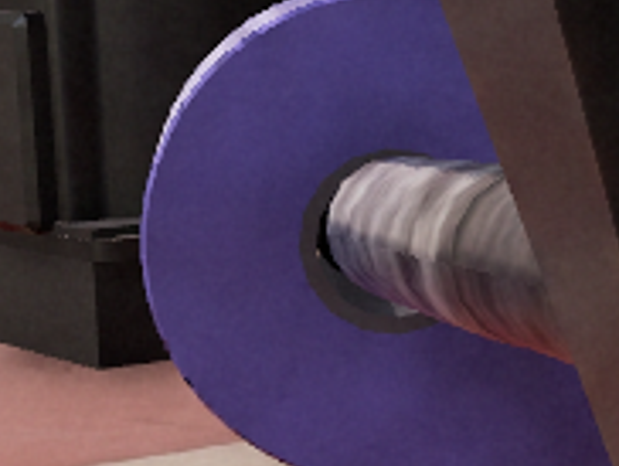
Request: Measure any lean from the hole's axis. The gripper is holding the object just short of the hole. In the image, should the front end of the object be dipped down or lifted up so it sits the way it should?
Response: up
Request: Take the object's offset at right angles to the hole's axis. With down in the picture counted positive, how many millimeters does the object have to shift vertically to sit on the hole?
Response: 1.6 mm
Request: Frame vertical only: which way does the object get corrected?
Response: Toward the bottom
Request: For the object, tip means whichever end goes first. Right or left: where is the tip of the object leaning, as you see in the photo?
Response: left
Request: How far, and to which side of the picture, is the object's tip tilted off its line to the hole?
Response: 6.3° to the left
